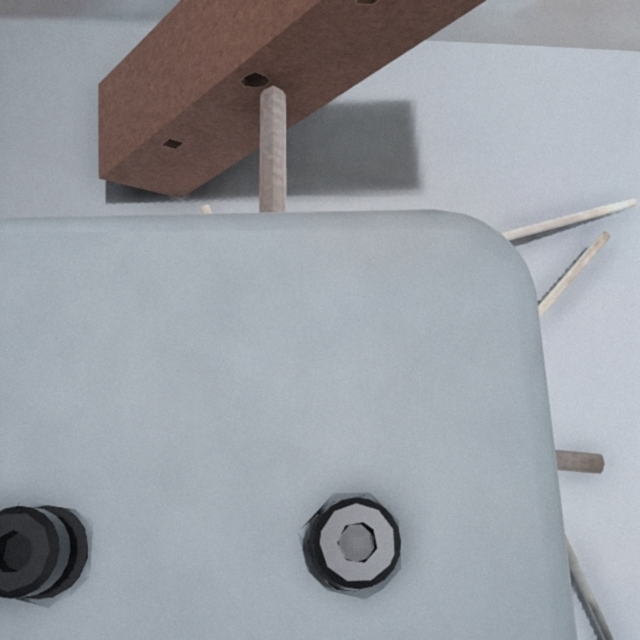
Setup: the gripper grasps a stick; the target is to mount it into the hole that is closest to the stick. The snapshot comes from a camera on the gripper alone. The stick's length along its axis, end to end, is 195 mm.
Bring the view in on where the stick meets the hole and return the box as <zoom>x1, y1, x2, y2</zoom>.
<zoom>180, 40, 370, 230</zoom>
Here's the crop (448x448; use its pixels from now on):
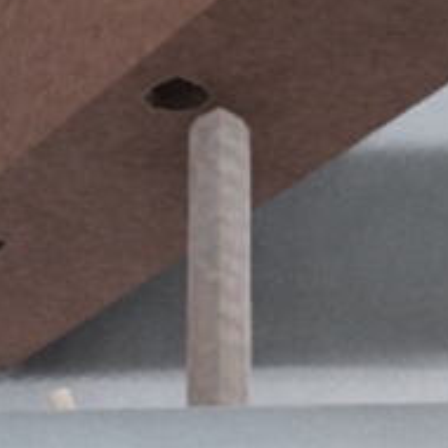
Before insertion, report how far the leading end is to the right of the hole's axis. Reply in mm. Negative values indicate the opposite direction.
4.8
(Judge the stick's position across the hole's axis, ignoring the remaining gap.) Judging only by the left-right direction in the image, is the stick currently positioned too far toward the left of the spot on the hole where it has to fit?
No
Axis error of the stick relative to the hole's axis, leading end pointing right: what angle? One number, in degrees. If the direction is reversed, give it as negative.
3
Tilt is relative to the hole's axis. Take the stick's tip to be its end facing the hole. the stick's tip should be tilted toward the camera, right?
yes
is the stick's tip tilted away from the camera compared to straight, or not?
yes
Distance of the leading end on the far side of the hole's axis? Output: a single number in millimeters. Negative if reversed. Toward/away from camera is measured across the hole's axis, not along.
1.5
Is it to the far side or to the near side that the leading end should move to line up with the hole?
near side
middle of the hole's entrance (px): (177, 97)
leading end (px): (219, 129)
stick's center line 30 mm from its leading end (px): (219, 347)
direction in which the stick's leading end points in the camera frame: [-0.02, -0.93, 0.36]
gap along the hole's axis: 3.6 mm
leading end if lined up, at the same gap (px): (178, 124)
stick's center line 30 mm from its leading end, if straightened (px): (234, 363)
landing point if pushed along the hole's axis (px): (217, 102)
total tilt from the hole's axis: 8°
